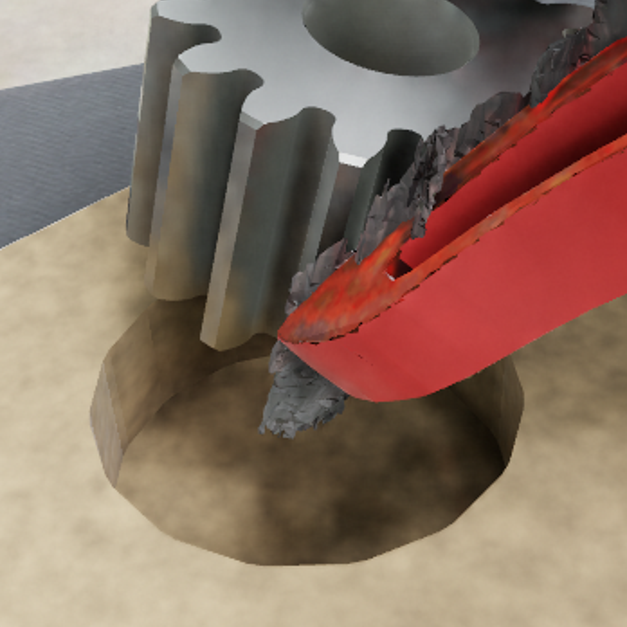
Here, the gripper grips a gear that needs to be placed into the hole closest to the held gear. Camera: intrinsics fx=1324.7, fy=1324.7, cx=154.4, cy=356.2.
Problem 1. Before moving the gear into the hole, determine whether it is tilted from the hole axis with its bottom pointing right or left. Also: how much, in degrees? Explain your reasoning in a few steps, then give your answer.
Bottom at [333, 244]
20 mm back along its center line: [377, 75]
If it were straight, that would be at [326, 74]
The difference has a component of 50.7 px right
At about 11.19 px/mm, that's 50.7 / 11.19 = 4.5 mm
Its top leans asin(4.5 / 20) = 13° that way, so its bottom points left
So: left, 13 degrees

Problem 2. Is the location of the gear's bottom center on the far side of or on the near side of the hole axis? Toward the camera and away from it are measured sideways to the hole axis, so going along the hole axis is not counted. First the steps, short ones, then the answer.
Bottom at [333, 244], hole at [301, 392]
Gap along the axis ≈ 8.8 mm
Pushed straight in, it lands at [335, 307]
Its miss has a component of 82.5 px to the far side
Scale that way ≈ 6.83 px/mm
Offset = 82.5 / 6.83 = 12.1 mm
So: far side
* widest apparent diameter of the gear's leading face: 417 px
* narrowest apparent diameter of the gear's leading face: 263 px
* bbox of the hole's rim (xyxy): [90, 253, 521, 565]
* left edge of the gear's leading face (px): [125, 220]
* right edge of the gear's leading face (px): [538, 267]
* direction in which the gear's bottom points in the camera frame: [-0.10, 0.70, 0.71]
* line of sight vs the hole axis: 44 degrees
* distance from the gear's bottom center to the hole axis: 12.7 mm
